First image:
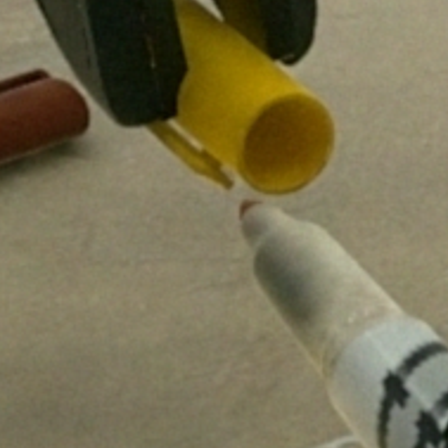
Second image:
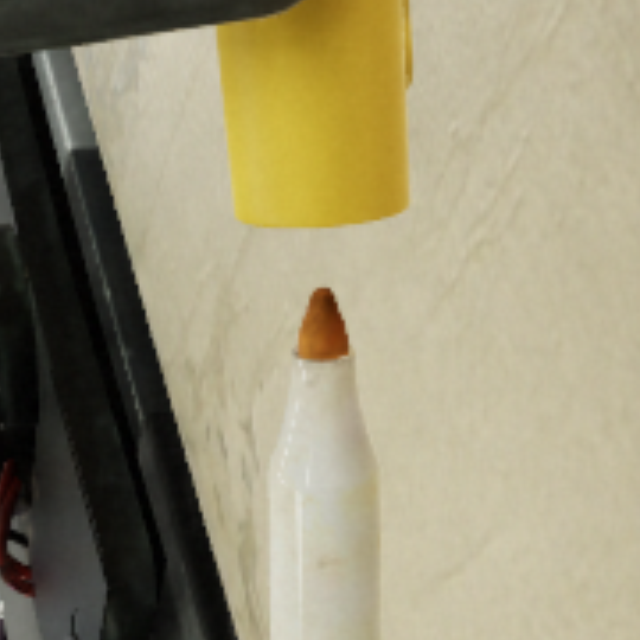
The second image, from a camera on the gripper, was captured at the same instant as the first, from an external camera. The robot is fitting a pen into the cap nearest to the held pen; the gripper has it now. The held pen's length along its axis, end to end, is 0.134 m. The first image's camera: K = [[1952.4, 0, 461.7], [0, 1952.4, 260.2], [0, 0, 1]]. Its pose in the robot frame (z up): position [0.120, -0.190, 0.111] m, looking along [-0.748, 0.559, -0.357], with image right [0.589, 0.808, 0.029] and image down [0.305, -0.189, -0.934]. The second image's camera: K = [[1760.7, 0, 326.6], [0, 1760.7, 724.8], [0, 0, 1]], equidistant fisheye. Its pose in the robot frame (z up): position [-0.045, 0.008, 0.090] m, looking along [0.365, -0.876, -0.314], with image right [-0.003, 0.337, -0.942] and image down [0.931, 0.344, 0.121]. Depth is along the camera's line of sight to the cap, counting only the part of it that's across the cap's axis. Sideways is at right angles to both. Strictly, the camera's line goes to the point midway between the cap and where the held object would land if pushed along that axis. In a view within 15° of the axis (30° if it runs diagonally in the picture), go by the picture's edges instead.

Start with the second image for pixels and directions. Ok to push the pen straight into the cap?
Not yet. Tilt the pen's back end 3.5° right and 5.5° closer to the camera, pivoting on its leading end. Move the pen 7.8 mm closer to the camera. Then guide it straight in.
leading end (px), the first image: (245, 205)
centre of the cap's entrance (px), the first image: (286, 145)
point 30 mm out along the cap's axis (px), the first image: (441, 276)
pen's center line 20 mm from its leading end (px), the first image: (322, 296)
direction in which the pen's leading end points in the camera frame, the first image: [-0.42, -0.41, 0.81]
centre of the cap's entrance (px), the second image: (322, 210)
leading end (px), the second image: (323, 288)
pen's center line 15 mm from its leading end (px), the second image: (325, 489)
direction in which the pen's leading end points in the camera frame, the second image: [-0.01, -0.83, -0.55]
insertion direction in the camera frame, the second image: [-0.07, -0.88, -0.47]
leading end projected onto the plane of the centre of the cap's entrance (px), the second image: (315, 187)
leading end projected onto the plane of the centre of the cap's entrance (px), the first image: (214, 176)

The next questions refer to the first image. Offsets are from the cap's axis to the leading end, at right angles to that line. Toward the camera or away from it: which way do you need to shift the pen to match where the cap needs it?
Away
